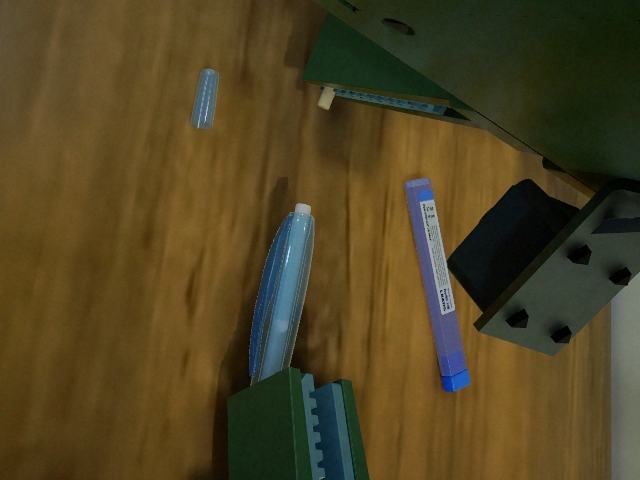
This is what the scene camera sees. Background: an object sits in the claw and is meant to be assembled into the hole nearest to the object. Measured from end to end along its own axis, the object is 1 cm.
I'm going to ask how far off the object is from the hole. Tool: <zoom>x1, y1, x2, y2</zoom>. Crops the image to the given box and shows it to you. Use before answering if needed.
<zoom>220, 70, 400, 250</zoom>
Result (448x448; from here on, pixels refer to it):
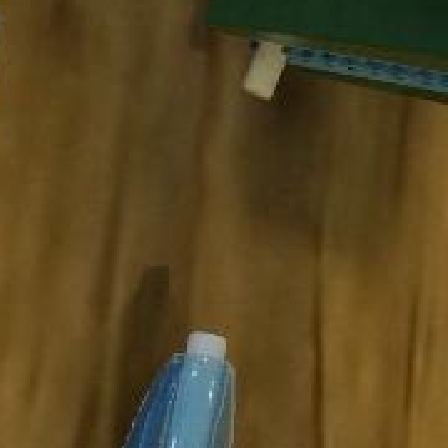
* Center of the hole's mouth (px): (208,338)

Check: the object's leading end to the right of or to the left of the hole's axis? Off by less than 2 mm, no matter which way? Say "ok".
ok

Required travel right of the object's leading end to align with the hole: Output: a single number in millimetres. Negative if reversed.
-0.1
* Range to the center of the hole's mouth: 19.9 cm

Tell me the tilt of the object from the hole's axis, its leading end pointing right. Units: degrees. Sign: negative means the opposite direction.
-11.2

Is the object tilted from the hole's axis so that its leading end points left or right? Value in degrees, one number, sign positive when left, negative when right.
+11.2
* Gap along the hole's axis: 29.7 mm
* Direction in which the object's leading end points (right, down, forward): [-0.38, 0.93, 0.03]
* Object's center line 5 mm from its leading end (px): (272,52)

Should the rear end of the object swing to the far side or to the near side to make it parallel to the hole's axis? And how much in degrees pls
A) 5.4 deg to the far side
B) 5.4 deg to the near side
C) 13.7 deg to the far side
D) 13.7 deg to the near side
C
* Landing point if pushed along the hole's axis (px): (208,340)
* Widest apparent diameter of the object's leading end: 31 px
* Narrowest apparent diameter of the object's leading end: 4 px
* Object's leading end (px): (255,93)
